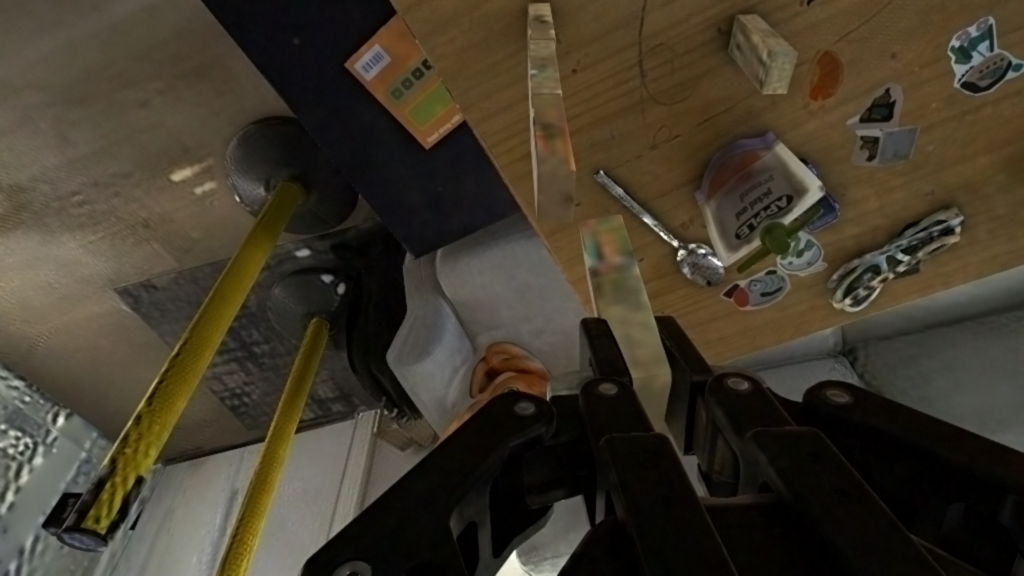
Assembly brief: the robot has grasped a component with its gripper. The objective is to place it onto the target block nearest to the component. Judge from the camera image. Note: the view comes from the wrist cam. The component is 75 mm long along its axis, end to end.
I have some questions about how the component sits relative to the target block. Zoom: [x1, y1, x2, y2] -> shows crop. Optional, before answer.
[390, 100, 780, 490]
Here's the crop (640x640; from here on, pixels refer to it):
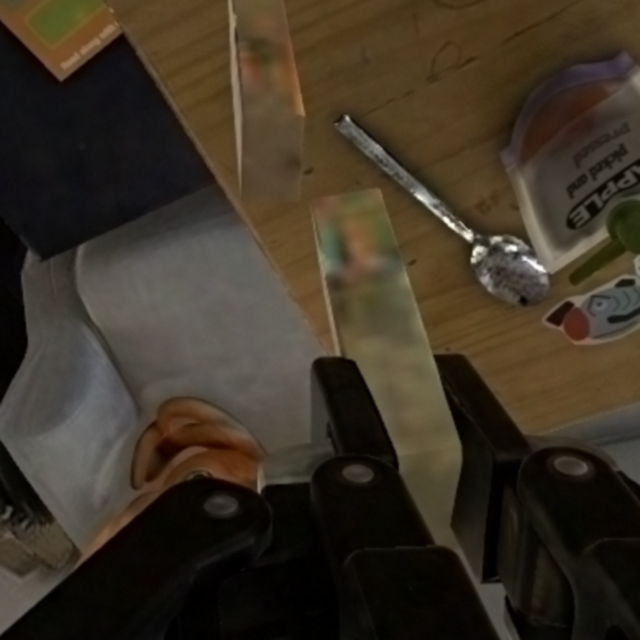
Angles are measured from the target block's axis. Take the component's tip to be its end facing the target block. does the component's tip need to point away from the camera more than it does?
no
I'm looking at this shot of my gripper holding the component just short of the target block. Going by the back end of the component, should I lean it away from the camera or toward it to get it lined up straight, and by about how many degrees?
Away from the camera, 3°
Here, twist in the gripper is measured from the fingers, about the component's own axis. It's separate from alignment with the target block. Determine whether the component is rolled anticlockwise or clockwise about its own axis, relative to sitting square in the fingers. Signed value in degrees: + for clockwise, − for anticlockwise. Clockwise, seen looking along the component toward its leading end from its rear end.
-11
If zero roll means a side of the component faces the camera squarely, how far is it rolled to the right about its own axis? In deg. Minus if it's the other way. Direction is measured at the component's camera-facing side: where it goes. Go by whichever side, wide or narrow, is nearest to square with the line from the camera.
+6
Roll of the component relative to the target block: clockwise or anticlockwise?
Anticlockwise
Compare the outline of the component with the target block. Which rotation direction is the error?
Counterclockwise
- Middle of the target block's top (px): (271, 160)
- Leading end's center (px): (350, 240)
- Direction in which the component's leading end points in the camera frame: [-0.02, -0.61, 0.79]
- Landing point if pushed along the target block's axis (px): (333, 160)
